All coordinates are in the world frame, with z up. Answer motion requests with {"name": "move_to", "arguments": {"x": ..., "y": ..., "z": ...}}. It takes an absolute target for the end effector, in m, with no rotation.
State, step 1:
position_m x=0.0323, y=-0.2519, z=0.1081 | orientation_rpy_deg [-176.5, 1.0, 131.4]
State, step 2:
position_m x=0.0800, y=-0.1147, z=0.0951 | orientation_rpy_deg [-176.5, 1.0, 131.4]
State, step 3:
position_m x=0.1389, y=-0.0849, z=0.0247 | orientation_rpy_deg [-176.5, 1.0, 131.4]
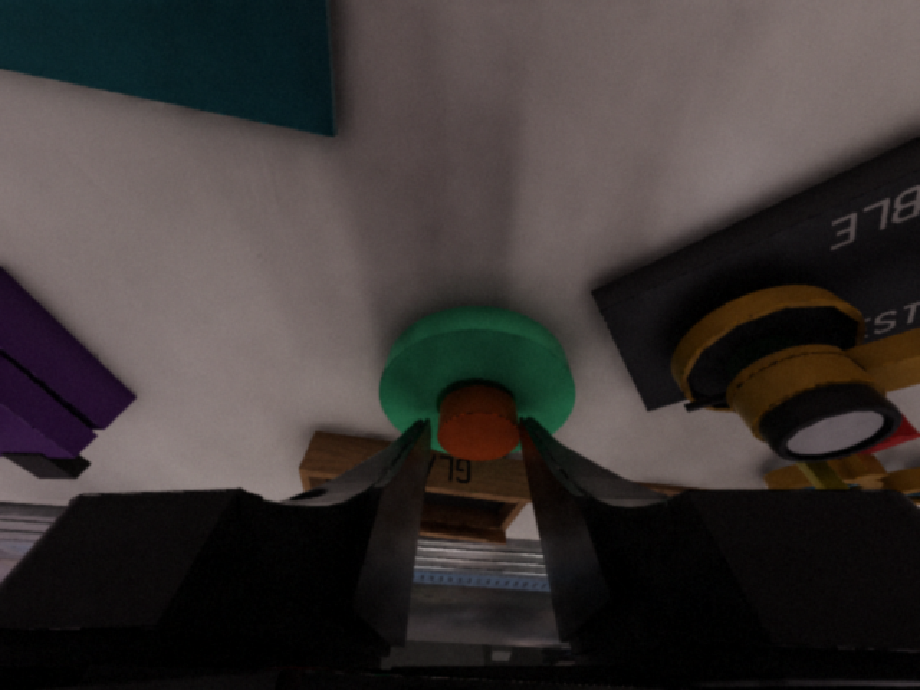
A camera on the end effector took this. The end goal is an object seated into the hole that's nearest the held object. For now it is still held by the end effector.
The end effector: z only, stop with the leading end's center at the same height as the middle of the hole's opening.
{"name": "move_to", "arguments": {"x": 0.1389, "y": -0.0849, "z": 0.0240}}
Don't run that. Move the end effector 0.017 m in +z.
{"name": "move_to", "arguments": {"x": 0.1389, "y": -0.0849, "z": 0.0417}}
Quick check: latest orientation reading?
[-176.5, 1.0, 131.4]
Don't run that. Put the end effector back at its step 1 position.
{"name": "move_to", "arguments": {"x": 0.0323, "y": -0.2519, "z": 0.1081}}
